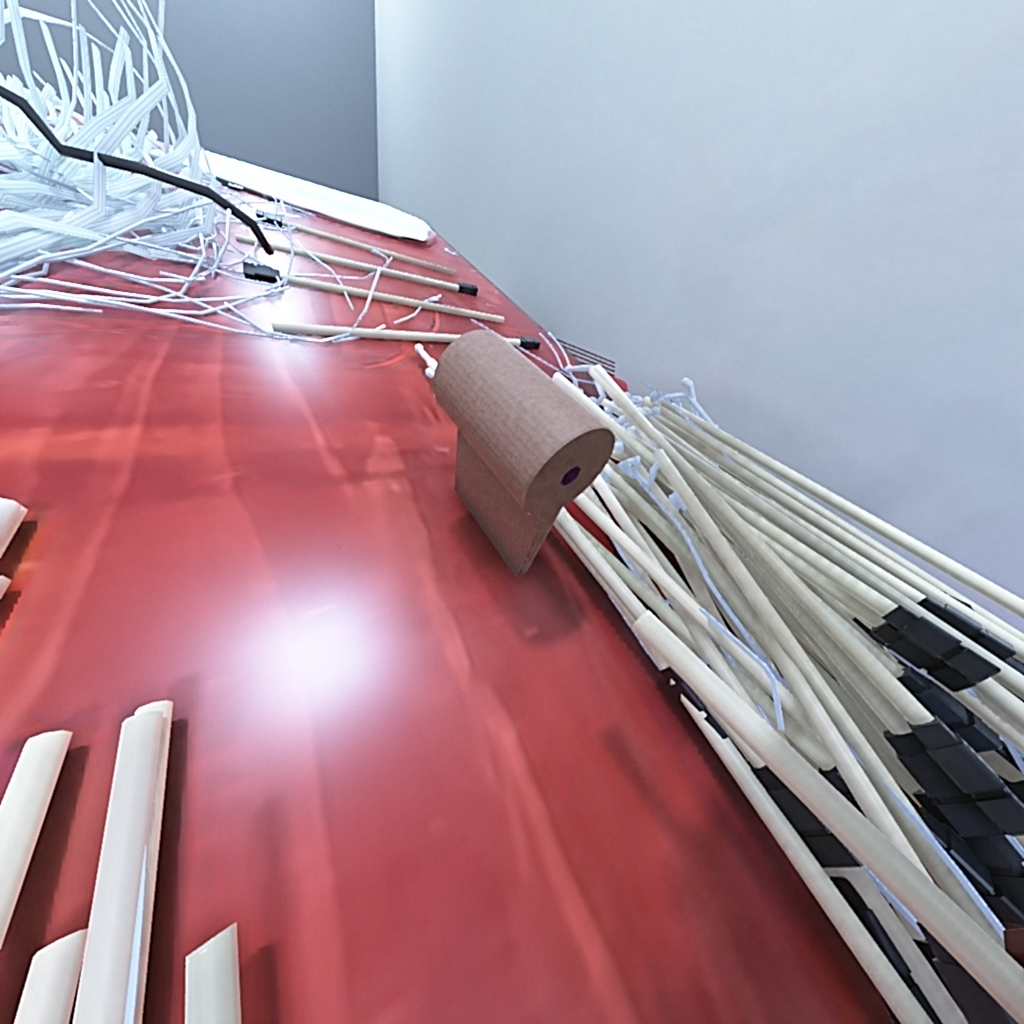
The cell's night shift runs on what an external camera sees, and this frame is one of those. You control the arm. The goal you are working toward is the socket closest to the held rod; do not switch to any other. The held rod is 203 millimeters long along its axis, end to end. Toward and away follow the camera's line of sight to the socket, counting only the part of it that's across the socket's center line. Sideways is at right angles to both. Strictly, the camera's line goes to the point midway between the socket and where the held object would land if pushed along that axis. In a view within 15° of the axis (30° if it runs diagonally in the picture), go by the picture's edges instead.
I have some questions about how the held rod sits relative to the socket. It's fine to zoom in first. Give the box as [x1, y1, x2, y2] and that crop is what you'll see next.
[390, 460, 720, 790]
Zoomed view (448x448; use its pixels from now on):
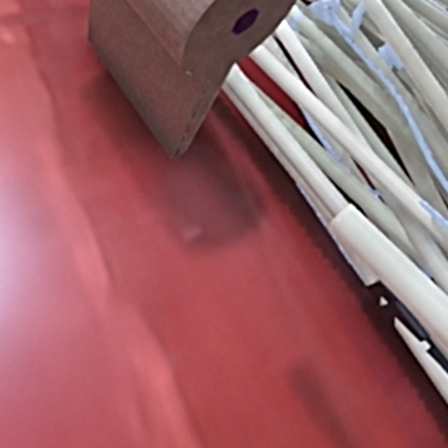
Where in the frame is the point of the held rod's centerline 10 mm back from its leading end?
(395, 270)
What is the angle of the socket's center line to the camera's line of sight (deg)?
66
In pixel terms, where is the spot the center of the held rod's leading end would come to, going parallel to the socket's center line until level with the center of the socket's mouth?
(205, 58)
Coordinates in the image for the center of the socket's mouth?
(245, 21)
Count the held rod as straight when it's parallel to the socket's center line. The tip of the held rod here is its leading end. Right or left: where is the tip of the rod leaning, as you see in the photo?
left
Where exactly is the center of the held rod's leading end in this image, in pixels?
(339, 214)
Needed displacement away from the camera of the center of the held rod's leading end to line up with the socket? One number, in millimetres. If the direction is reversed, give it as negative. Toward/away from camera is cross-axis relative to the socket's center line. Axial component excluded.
0.0
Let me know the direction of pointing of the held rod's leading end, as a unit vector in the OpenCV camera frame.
[-0.59, -0.62, 0.52]
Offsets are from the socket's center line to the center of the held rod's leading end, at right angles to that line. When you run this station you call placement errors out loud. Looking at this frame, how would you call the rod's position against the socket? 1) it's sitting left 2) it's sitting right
1
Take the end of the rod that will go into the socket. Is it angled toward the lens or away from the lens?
Away from the lens
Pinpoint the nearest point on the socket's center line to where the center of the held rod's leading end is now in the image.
(392, 173)
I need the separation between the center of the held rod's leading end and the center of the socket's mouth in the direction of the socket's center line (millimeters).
35.1
